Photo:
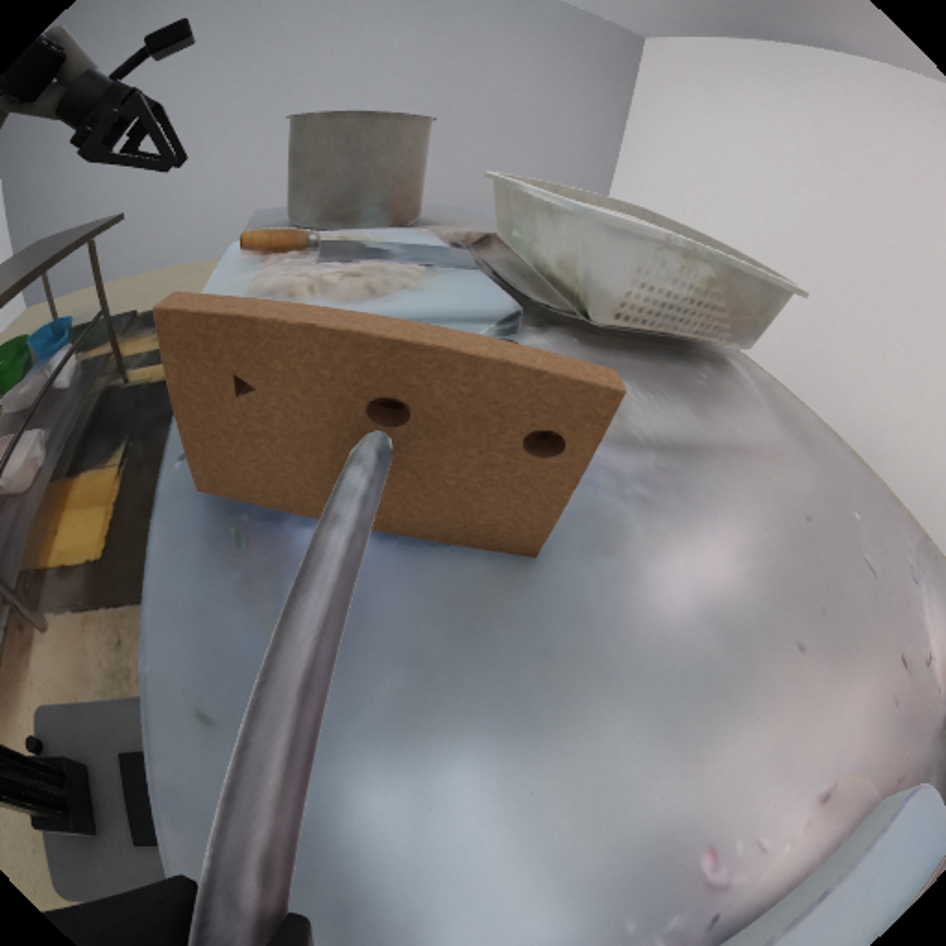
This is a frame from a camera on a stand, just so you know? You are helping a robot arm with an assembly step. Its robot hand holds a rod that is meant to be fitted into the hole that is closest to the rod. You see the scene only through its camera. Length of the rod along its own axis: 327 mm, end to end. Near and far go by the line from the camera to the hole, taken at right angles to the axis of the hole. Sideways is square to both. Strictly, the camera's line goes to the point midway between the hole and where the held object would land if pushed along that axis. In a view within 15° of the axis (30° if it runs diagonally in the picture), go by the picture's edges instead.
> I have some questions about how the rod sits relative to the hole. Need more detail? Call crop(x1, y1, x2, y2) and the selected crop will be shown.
crop(290, 370, 500, 580)
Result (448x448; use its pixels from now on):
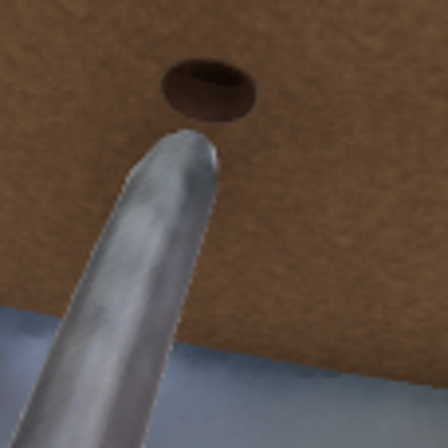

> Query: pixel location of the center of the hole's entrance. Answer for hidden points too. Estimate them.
(208, 92)

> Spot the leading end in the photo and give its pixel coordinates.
(191, 140)

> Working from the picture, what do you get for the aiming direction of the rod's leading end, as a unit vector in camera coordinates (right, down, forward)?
[0.03, -0.59, 0.81]

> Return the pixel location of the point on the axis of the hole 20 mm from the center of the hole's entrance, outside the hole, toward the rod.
(185, 162)

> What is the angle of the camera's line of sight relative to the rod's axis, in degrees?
34

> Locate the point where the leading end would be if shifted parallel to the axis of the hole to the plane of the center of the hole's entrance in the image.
(206, 94)

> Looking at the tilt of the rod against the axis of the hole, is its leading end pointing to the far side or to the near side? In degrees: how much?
7° to the far side

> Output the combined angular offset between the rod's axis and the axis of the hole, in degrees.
7
